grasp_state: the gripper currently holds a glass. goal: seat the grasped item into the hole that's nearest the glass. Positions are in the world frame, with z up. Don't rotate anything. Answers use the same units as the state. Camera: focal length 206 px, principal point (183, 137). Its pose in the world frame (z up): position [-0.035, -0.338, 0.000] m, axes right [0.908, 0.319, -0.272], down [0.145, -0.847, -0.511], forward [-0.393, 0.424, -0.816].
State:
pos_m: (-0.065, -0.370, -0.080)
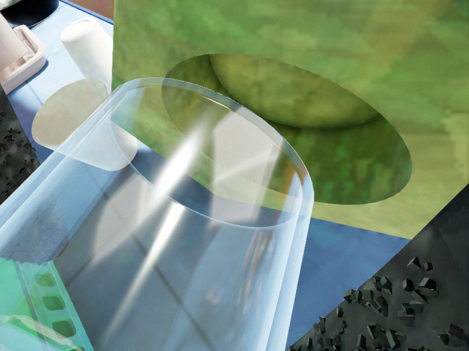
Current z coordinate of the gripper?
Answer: -0.080

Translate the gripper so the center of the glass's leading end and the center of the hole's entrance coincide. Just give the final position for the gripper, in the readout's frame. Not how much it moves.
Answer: (-0.047, -0.356, -0.080)
